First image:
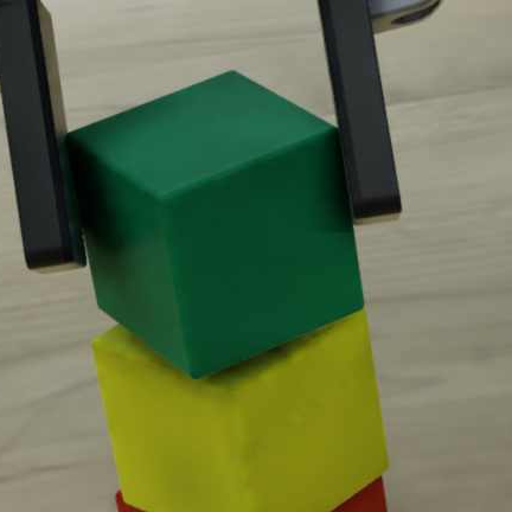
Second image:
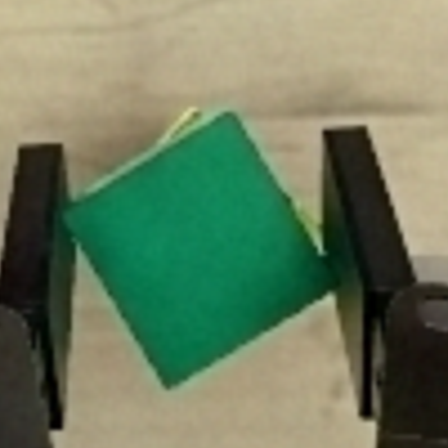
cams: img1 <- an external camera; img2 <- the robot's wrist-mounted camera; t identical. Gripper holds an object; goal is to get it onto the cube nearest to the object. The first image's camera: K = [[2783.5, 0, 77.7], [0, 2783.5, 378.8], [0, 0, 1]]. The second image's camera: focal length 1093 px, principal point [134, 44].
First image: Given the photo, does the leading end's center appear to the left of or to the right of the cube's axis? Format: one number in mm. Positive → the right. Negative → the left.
+1

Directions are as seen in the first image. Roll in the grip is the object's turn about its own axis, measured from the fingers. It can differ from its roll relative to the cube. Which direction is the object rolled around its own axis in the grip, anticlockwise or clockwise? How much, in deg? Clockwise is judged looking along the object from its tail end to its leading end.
Anticlockwise, 28 deg

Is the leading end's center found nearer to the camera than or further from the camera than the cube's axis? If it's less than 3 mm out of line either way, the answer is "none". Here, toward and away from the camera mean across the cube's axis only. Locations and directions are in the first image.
none

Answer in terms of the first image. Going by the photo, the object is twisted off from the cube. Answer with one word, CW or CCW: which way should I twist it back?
CCW

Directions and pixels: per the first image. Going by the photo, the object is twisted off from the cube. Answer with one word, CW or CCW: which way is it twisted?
CW
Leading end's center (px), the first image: [229, 309]
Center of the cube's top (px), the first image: [226, 320]
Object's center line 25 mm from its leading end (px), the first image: [203, 156]
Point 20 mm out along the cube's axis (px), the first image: [204, 200]
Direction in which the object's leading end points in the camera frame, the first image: [0.18, 0.86, 0.49]
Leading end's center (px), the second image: [196, 224]
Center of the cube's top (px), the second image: [201, 231]
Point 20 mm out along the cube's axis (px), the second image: [205, 248]
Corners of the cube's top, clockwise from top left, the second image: [194, 108], [325, 229], [209, 354], [79, 232]
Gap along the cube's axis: 3 mm
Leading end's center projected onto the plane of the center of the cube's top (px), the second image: [196, 222]
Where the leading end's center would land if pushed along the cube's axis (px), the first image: [232, 325]

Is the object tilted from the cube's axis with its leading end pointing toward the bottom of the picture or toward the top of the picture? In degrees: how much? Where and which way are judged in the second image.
0 deg
